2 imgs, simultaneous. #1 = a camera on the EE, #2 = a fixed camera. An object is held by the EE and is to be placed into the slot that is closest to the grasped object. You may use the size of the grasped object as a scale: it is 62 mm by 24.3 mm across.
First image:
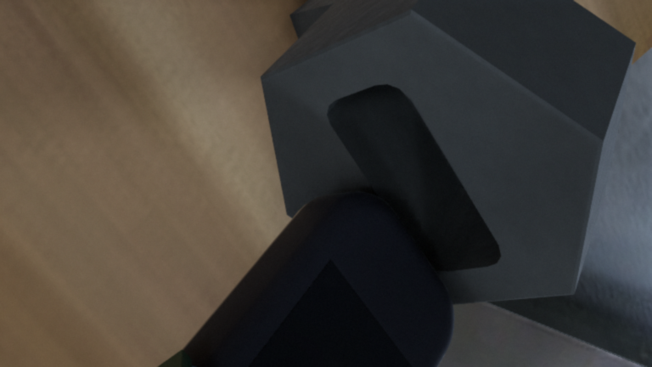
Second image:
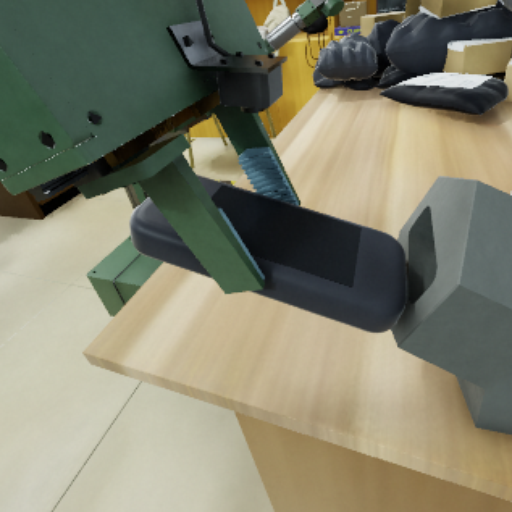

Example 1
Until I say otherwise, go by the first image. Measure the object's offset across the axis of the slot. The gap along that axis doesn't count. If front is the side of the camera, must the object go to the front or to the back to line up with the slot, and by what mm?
To the front, 23.0 mm.
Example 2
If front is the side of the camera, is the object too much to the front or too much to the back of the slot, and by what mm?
Too much to the back, 23.0 mm.
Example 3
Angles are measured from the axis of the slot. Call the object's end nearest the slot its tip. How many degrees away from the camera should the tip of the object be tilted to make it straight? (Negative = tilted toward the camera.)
7.9°
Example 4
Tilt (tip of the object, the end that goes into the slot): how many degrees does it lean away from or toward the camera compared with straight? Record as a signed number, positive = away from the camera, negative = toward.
-7.9°
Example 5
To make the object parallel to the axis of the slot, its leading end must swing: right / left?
left
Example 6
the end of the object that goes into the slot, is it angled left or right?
right
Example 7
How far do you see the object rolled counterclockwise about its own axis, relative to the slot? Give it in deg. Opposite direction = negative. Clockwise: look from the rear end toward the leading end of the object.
-0.1
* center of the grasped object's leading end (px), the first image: (399, 246)
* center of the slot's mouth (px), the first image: (415, 185)
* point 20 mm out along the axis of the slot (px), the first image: (388, 231)
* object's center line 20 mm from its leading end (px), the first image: (366, 293)
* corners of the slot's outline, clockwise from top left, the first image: (318, 106), (397, 77), (509, 263), (429, 273)
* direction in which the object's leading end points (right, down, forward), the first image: [0.54, -0.65, 0.53]
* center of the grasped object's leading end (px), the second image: (402, 285)
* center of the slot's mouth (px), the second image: (420, 249)
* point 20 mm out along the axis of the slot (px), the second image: (389, 235)
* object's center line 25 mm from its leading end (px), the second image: (360, 271)
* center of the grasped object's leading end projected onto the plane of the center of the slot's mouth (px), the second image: (408, 287)
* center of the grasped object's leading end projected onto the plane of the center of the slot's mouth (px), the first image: (403, 238)
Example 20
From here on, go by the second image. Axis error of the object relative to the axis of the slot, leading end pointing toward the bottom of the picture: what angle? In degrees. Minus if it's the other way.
-7.6
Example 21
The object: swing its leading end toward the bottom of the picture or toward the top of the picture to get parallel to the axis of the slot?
down
